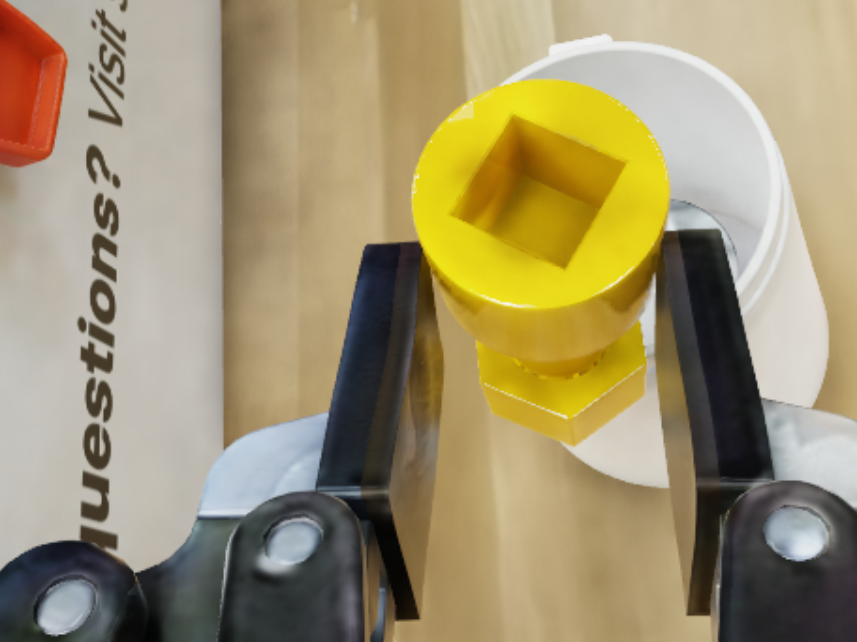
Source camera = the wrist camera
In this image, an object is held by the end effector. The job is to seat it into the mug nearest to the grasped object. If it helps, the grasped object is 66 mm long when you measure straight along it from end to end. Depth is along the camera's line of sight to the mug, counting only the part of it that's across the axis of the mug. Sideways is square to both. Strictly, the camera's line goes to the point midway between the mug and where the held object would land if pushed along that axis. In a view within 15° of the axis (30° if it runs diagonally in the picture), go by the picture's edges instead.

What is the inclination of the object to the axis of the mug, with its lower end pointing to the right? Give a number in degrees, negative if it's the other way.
-10
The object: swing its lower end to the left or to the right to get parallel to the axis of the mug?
Right
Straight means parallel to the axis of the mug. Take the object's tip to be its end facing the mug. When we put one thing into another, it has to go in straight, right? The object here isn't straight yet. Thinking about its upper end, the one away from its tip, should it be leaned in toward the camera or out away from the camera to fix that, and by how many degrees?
Out away from the camera, 7 degrees.
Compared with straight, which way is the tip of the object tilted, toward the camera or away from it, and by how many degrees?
Away from the camera, 7°
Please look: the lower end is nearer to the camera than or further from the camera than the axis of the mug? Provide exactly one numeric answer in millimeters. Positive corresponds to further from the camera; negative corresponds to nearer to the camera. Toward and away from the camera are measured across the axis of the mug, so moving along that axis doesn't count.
-25.9
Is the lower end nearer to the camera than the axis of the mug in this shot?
Yes
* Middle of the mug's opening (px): (596, 195)
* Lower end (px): (562, 363)
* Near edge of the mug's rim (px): (682, 328)
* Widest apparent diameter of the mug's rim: 339 px
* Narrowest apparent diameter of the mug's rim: 294 px
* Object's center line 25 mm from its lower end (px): (555, 313)
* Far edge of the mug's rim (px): (521, 79)
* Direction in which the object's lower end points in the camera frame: [0.13, 0.36, 0.92]
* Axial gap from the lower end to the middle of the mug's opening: 3.8 mm
